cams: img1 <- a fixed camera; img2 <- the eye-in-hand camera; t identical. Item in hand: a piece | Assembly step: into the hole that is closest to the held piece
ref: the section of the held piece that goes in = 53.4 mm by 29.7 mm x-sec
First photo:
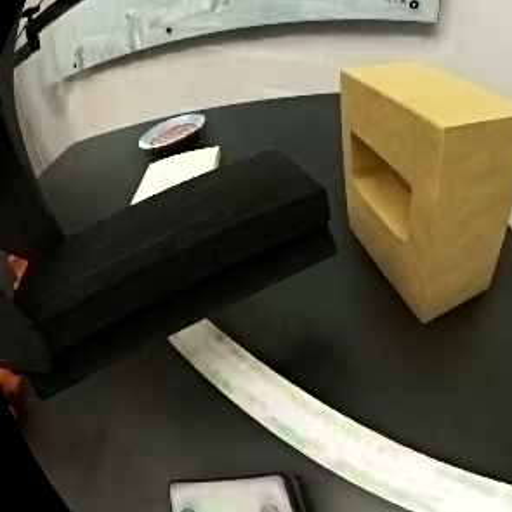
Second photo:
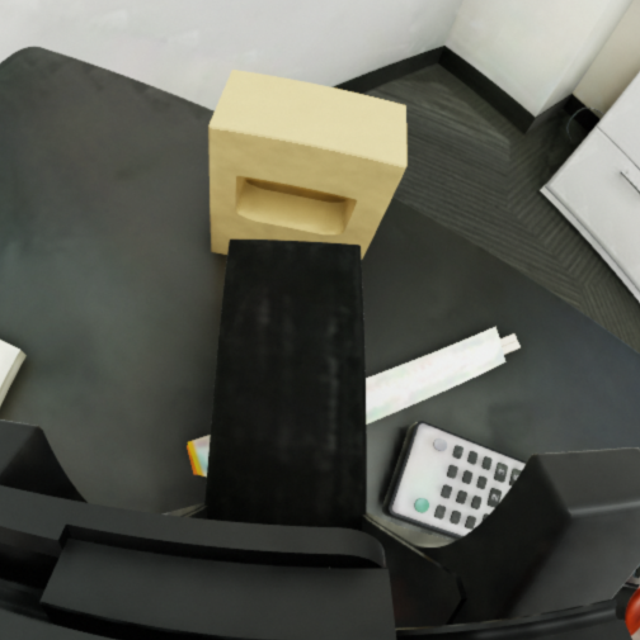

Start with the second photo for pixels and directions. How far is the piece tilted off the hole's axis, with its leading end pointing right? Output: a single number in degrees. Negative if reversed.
-7
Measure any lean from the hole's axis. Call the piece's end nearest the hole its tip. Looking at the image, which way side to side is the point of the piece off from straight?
Left
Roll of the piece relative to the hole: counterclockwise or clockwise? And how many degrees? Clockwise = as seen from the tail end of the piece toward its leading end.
counterclockwise, 7 degrees
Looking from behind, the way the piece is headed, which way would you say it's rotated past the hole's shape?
Counterclockwise.
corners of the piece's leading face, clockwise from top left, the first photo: [277, 145], [328, 186], [342, 262], [289, 204]
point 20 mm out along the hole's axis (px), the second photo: [286, 241]
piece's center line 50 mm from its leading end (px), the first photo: [184, 247]
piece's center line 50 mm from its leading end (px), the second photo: [289, 369]
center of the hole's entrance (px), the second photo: [292, 208]
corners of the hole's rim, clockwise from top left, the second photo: [236, 174], [357, 199], [342, 238], [234, 217]
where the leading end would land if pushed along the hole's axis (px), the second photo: [305, 200]
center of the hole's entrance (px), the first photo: [376, 184]
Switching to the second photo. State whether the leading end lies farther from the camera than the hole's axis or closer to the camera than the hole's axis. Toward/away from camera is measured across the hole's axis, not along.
closer
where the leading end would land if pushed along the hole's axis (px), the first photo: [381, 174]
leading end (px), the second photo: [294, 259]
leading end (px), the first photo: [304, 197]
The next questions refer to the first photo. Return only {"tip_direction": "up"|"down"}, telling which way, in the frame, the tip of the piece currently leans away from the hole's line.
{"tip_direction": "up"}
